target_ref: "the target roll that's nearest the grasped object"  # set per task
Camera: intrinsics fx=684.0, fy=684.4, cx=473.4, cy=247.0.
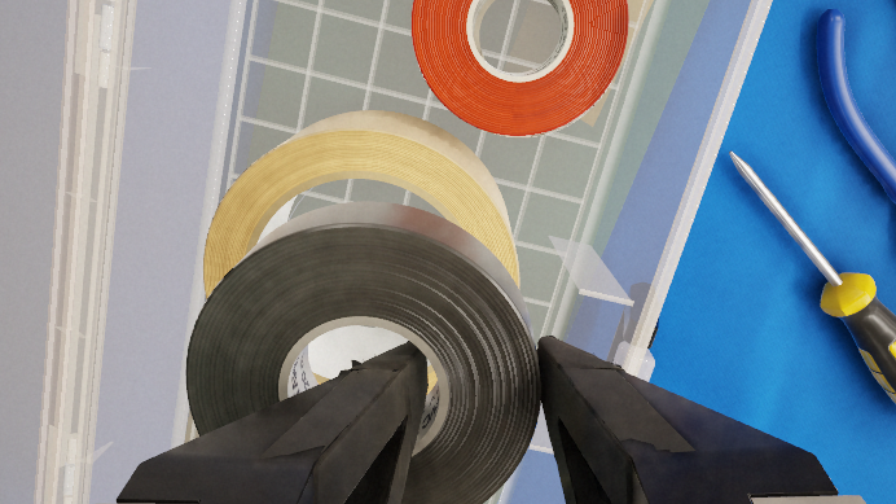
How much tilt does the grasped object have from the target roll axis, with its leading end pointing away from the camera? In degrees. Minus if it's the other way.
0
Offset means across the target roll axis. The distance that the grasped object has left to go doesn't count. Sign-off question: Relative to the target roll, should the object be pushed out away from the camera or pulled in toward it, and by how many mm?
Out away from the camera, 15.7 mm
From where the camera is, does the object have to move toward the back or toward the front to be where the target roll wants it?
back
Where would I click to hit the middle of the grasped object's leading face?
(375, 354)
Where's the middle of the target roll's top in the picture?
(362, 286)
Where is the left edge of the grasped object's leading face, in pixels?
(220, 306)
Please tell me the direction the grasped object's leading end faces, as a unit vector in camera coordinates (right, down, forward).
[0.00, -0.30, 0.95]
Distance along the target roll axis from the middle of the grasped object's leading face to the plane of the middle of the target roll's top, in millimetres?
74.9 mm
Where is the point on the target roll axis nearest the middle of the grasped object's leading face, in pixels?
(319, 397)
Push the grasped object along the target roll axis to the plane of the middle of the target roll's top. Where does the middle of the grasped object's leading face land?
(402, 255)
